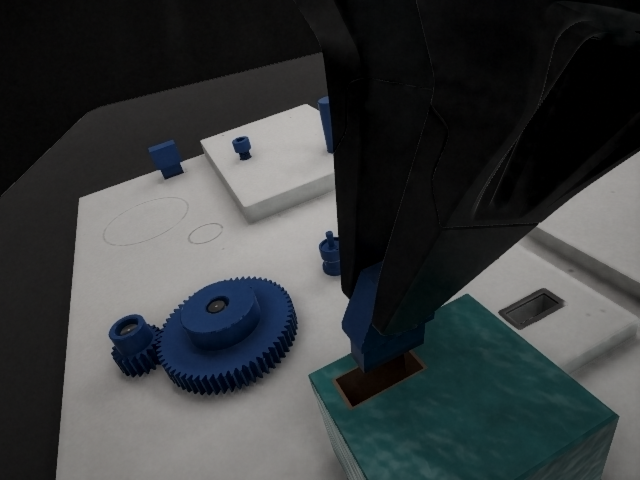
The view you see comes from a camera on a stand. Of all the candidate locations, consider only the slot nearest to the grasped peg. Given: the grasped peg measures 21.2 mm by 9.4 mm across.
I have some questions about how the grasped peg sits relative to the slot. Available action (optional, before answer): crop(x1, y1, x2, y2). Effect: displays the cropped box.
crop(310, 280, 490, 460)
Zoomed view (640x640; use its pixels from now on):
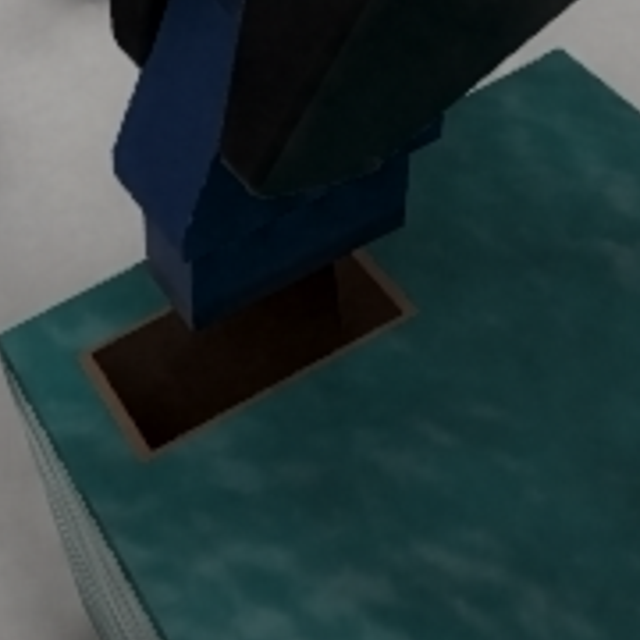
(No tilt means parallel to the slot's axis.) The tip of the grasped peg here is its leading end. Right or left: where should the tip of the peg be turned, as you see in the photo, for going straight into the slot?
right
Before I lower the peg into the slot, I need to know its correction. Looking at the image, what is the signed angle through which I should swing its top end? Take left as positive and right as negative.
7°
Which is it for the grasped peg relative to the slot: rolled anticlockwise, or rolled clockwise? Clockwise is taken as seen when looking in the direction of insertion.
anticlockwise
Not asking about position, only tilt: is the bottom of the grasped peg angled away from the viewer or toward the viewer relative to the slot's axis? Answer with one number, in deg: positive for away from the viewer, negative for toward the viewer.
2
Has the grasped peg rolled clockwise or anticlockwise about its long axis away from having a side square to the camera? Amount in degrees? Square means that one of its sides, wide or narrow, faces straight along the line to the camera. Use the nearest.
35° anticlockwise
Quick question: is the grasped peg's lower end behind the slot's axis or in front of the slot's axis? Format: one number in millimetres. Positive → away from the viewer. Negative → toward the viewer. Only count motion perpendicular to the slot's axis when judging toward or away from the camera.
-0.5
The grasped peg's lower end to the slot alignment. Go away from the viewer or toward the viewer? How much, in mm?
0.5 mm away
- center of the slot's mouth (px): x=245, y=333
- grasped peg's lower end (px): x=276, y=247
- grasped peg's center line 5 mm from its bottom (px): x=277, y=201
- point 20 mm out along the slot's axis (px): x=209, y=152
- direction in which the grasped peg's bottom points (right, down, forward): [0.08, 0.80, 0.59]
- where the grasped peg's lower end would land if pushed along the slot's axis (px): x=291, y=331
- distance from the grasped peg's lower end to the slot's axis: 3.5 mm
